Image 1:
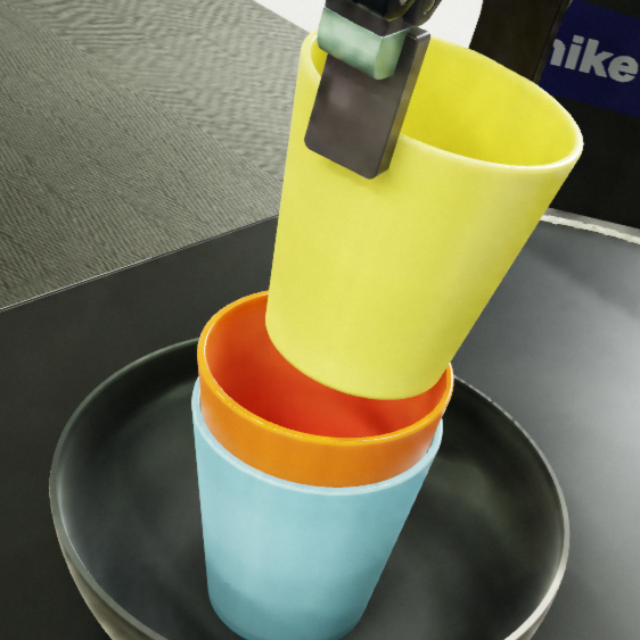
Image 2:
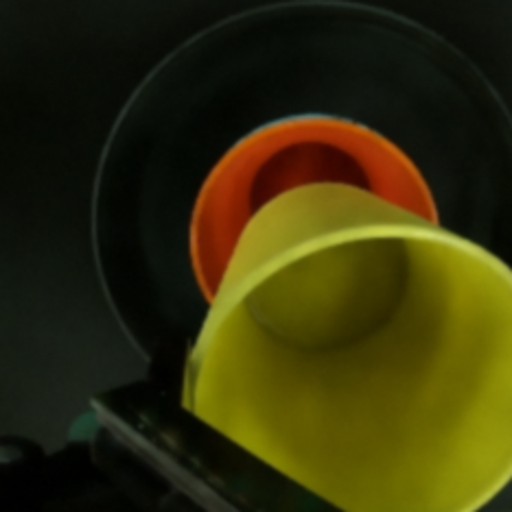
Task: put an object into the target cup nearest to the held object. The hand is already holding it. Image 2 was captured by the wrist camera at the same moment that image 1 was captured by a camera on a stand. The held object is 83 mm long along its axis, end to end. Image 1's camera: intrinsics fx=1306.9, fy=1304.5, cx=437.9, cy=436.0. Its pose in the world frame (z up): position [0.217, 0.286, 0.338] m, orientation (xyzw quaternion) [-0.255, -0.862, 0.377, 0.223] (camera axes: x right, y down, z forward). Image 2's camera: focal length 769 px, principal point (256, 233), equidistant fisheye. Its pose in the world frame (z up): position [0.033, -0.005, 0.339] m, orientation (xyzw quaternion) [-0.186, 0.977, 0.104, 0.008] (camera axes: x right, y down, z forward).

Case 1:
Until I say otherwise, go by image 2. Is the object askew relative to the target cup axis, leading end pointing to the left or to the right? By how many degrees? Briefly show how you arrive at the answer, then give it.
Leading end at (323, 269)
50 mm back along its center line: (350, 339)
If it were straight, that would be at (329, 320)
The difference has a component of 21.0 px to the right
At about 4.14 px/mm, that's 21.0 / 4.14 = 5.1 mm
Its tail end leans asin(5.1 / 50) = 6° that way, so its leading end points to the left
Final answer: left, 6 deg
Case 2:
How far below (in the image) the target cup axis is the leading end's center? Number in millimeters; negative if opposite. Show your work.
Leading end at (323, 269), target cup at (315, 243)
Gap along the axis ≈ 7.5 mm
Pushed straight in, it lands at (322, 263)
Its miss has a component of 19.8 px toward the bottom of the picture
Scale that way ≈ 3.12 px/mm
Offset = 19.8 / 3.12 = 6.3 mm
Final answer: 6.3
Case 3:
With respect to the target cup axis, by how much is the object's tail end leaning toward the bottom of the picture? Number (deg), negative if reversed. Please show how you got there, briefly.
Leading end at (323, 269)
50 mm back along its center line: (350, 339)
If it were straight, that would be at (329, 320)
The difference has a component of 19.6 px toward the bottom of the picture
At about 3.91 px/mm, that's 19.6 / 3.91 = 5.0 mm
Its tail end leans asin(5.0 / 50) = 6° that way, so its leading end points toward the top of the picture
Final answer: 6
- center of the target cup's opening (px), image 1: (328, 359)
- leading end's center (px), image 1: (354, 344)
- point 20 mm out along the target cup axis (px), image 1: (338, 304)
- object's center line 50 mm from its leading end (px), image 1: (406, 200)
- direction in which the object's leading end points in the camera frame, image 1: [-0.33, 0.76, 0.57]
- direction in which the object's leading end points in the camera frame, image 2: [-0.05, -0.30, 0.95]
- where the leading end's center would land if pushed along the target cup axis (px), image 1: (350, 364)
